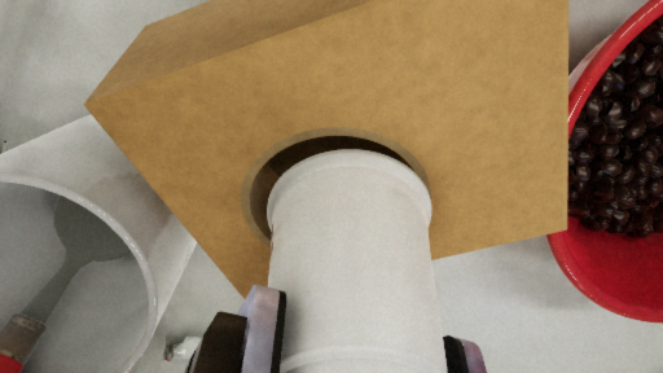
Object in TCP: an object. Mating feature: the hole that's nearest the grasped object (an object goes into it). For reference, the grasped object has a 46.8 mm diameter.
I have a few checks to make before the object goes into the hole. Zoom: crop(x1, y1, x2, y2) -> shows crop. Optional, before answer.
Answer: crop(140, 13, 500, 373)
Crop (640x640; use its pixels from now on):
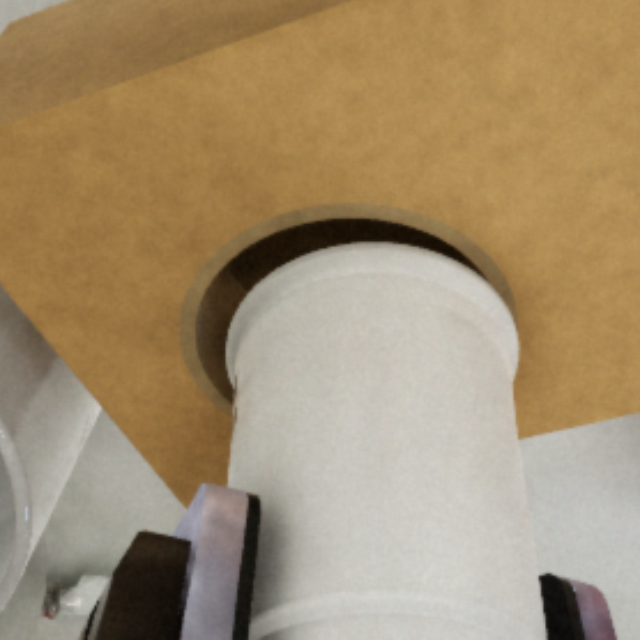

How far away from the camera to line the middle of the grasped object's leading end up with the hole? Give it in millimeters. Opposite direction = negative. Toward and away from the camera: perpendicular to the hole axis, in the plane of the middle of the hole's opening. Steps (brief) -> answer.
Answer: Leading end at (371, 355), hole at (348, 344)
Gap along the axis ≈ 0.7 mm
Pushed straight in, it lands at (371, 352)
Its miss has a component of 9.0 px away from the camera
Scale that way ≈ 4.42 px/mm
Offset = 9.0 / 4.42 = 2.0 mm
Answer: -2.0

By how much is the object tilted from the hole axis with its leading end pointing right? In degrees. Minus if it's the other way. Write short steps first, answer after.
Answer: Leading end at (371, 355)
30 mm back along its center line: (375, 512)
If it were straight, that would be at (381, 512)
The difference has a component of 5.7 px left
At about 7.46 px/mm, that's 5.7 / 7.46 = 0.8 mm
Its back end leans asin(0.8 / 30) = 2° that way, so its leading end points right
Answer: 2

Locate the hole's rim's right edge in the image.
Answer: (501, 337)

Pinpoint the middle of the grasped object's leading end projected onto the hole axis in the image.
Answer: (348, 347)
